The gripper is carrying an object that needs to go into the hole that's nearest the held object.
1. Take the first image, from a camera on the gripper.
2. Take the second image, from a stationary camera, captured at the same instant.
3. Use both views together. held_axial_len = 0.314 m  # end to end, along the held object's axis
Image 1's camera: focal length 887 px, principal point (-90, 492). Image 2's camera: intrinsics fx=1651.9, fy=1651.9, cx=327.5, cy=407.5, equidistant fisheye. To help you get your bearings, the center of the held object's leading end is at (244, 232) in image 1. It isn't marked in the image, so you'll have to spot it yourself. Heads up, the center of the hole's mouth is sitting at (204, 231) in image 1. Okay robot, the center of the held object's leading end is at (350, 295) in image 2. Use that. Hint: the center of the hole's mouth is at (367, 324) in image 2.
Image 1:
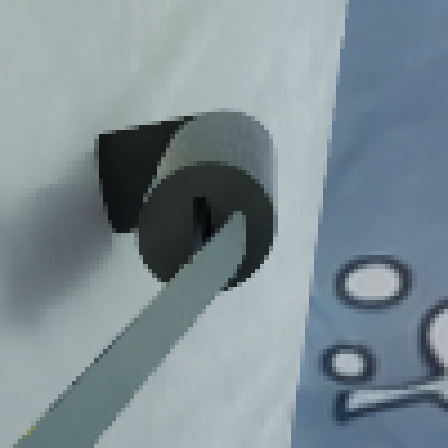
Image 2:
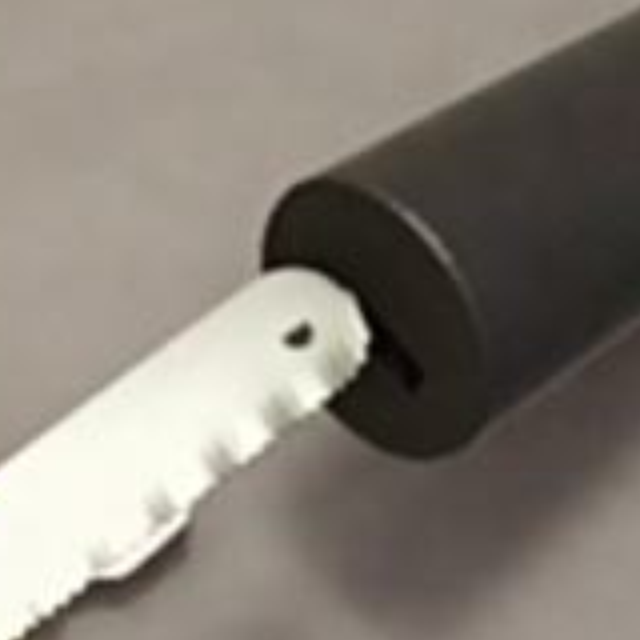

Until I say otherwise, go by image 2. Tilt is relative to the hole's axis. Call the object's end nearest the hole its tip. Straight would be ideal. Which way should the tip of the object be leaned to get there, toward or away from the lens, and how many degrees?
Away from the lens, 14°
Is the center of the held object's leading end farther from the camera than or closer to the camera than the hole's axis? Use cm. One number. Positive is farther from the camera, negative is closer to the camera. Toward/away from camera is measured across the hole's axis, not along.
-0.8
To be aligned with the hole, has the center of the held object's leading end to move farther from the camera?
yes
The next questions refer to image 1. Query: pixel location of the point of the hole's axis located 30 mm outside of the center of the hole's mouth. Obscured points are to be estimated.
(194, 280)
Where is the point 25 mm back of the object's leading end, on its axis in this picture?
(204, 278)
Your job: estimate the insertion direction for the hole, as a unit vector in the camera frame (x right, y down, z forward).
[0.32, -0.53, 0.79]
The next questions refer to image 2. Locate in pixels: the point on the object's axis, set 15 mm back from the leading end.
(212, 399)
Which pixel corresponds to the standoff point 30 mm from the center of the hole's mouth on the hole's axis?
(106, 486)
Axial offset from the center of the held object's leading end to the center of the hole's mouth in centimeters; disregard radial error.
0.5 cm
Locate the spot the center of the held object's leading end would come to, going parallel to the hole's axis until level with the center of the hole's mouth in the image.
(394, 269)
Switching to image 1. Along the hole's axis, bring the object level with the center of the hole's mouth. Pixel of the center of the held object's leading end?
(245, 225)
